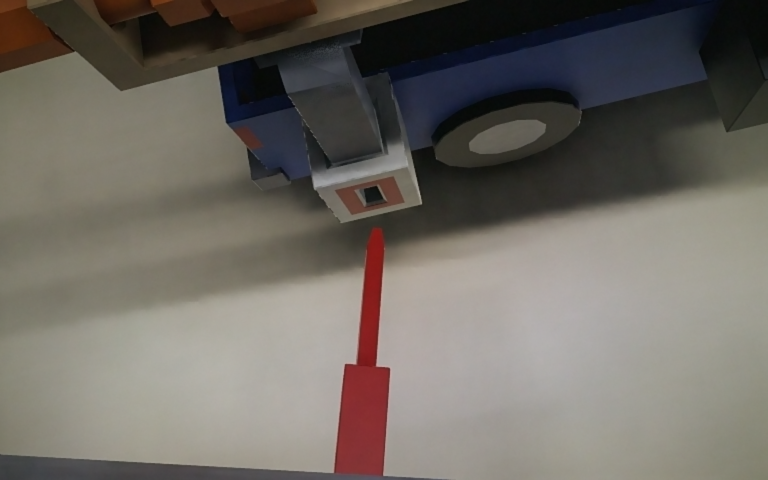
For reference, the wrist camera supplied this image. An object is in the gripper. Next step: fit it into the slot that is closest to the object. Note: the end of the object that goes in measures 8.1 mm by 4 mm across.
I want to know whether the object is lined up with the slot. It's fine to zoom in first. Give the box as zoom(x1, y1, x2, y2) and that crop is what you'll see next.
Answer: zoom(280, 130, 500, 350)
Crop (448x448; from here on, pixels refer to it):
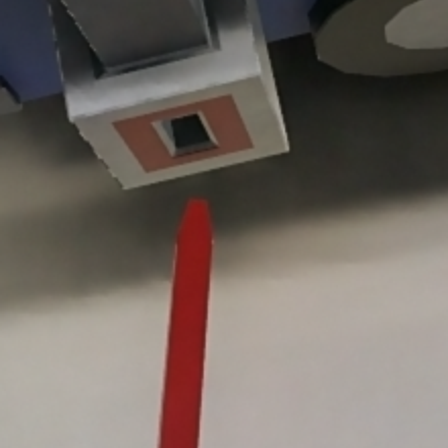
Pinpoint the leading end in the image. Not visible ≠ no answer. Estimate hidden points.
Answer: [196, 211]
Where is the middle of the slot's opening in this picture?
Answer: [185, 134]
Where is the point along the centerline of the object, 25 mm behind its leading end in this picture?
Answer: [179, 414]
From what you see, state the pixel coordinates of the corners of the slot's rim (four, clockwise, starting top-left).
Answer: [155, 122], [197, 113], [213, 145], [174, 154]
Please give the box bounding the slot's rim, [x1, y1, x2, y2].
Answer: [155, 113, 213, 154]
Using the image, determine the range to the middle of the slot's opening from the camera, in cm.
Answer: 18.7 cm
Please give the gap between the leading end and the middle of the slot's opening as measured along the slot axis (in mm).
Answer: 11 mm
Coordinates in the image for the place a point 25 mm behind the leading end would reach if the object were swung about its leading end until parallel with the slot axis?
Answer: [238, 424]
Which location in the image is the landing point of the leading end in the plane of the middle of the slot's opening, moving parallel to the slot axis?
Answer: [179, 125]
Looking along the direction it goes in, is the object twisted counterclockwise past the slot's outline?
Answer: No.
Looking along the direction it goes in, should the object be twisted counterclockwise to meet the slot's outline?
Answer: Yes.
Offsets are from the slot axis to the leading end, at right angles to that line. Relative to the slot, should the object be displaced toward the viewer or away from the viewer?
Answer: Away from the viewer
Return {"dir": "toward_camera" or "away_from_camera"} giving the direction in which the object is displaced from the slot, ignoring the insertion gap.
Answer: {"dir": "toward_camera"}
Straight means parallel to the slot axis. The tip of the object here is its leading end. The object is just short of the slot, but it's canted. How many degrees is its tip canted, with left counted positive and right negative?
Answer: -13.9°
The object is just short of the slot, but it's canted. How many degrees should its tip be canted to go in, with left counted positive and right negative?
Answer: +13.9°
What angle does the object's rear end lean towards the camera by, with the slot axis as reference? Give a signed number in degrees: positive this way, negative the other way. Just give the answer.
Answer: 14.5
